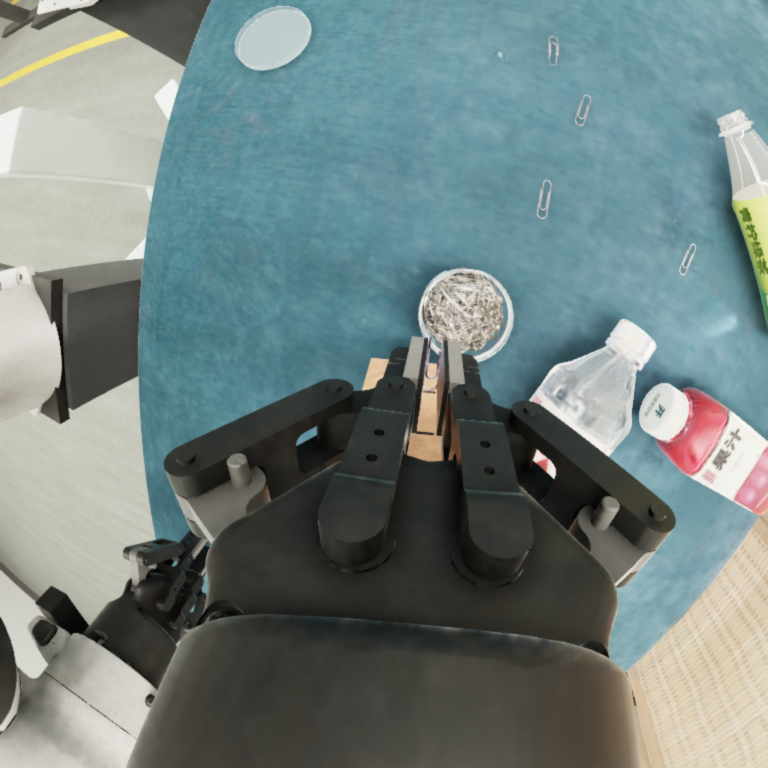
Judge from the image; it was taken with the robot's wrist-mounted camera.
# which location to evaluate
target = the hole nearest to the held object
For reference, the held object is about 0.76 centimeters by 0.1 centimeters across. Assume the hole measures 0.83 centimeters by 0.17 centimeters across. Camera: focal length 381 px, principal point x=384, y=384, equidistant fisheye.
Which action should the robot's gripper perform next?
It's lined up and straight, so guide it straight in.
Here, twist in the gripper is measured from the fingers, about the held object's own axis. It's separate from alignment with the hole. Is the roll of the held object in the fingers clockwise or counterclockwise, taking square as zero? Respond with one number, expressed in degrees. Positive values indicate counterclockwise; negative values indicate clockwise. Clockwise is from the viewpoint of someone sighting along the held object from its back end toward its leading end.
0.8
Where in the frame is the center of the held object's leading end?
x=429, y=390
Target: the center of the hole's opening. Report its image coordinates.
x=424, y=433
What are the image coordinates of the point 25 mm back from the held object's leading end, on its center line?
x=435, y=341
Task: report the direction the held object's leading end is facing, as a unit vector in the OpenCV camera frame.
[-0.04, 0.80, 0.60]
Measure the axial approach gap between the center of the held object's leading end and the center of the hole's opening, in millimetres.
26.2 mm
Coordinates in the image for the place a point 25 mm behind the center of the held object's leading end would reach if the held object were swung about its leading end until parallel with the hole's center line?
x=434, y=341
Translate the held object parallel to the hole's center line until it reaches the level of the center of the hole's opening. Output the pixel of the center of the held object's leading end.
x=424, y=433
